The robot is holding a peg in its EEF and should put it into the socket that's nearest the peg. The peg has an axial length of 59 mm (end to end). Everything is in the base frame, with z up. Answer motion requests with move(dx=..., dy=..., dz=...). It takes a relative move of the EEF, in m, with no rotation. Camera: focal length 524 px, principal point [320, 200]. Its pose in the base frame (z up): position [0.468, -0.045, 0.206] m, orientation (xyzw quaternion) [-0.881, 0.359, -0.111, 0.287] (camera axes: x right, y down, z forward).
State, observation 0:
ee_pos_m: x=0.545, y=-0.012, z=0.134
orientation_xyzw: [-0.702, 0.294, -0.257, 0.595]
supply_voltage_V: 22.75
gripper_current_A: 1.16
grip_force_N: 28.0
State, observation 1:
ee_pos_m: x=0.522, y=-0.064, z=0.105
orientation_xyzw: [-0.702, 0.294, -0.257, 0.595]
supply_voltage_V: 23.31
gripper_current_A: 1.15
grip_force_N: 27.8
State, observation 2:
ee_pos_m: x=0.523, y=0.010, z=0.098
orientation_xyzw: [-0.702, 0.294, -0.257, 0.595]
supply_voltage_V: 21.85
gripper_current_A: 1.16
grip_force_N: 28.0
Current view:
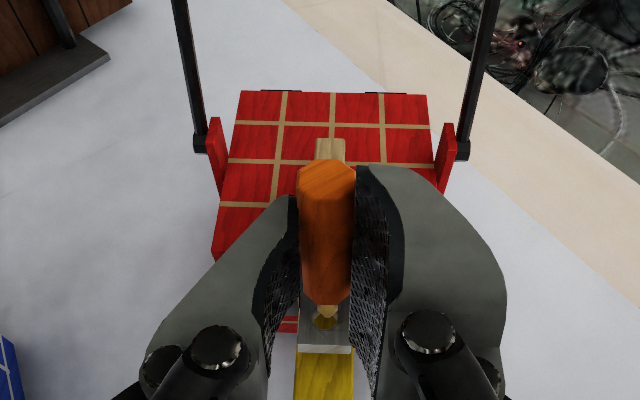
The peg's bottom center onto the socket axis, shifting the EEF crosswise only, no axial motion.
move(dx=-0.001, dy=0.000, dz=0.000)
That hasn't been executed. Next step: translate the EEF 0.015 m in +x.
move(dx=0.015, dy=0.000, dz=0.000)
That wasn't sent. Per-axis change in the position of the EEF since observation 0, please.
x=-0.022, y=0.022, z=-0.036
